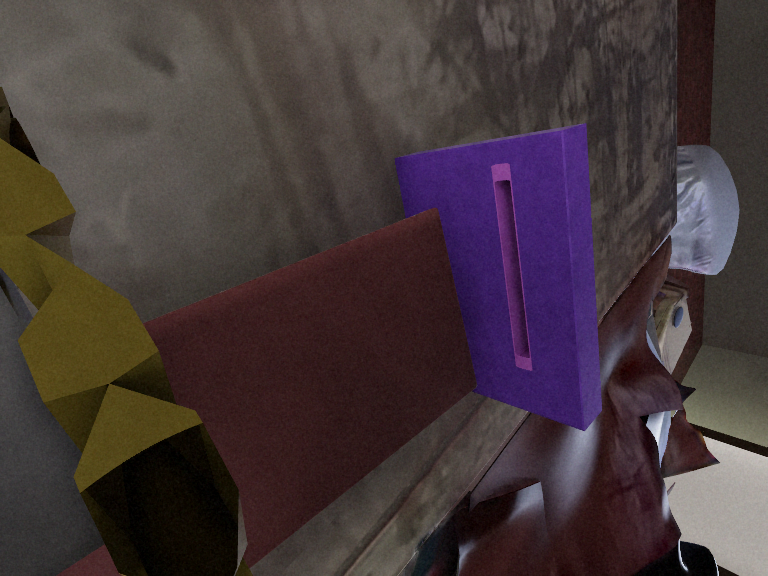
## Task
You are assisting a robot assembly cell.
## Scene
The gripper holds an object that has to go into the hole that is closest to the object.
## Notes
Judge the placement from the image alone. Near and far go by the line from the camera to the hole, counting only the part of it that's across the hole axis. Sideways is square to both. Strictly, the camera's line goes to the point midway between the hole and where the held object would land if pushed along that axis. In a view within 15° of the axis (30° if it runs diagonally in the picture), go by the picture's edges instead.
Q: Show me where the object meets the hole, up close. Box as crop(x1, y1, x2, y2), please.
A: crop(160, 30, 620, 490)
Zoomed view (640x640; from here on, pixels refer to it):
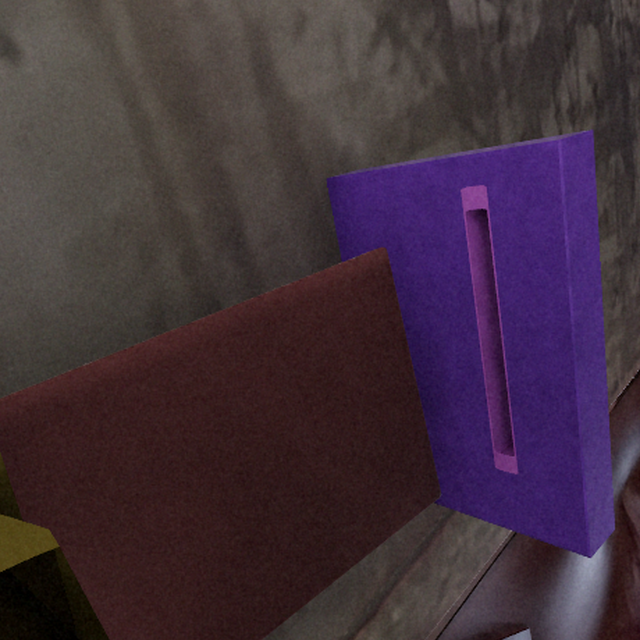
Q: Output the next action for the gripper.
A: Tilt the object's back end 2° nearer to the camera, pivoting on its leading end. Turn it 2° clockwise, as seen from its back end. Then slide it straight in.
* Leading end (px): (415, 378)
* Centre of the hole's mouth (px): (491, 340)
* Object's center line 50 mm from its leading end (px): (255, 474)
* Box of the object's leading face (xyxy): [385, 247, 442, 495]
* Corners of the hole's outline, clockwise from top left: (465, 210), (486, 208), (514, 457), (494, 452)
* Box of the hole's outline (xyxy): [465, 208, 514, 457]
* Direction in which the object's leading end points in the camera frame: [0.74, -0.37, 0.55]
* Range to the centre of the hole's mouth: 17.8 cm
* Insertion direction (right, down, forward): [0.72, -0.36, 0.59]
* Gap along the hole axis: 32 mm
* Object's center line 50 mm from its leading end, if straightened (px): (260, 473)
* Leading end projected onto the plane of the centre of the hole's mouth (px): (487, 335)
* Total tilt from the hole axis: 2°
